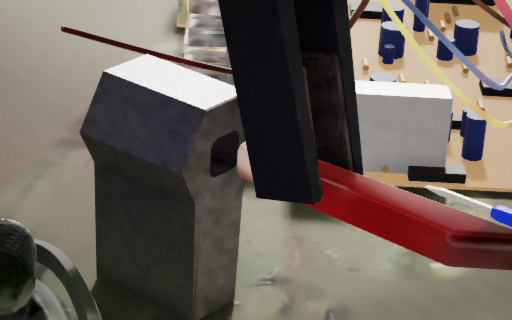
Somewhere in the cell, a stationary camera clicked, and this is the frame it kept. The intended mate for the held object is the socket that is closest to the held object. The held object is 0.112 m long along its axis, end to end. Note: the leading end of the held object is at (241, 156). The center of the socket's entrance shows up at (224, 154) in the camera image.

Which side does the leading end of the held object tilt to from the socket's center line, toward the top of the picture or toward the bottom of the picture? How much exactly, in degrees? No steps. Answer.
down, 1 deg
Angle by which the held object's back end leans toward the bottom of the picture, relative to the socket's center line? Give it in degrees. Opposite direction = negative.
-1
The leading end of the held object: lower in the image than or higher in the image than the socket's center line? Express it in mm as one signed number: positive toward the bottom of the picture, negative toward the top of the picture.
-1.6
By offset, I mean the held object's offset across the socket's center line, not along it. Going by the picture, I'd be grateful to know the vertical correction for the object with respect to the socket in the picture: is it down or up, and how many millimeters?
Down, 1.6 mm
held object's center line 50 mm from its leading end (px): (358, 200)
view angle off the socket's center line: 56 deg
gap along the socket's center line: 6.0 mm
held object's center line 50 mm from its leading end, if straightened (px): (357, 202)
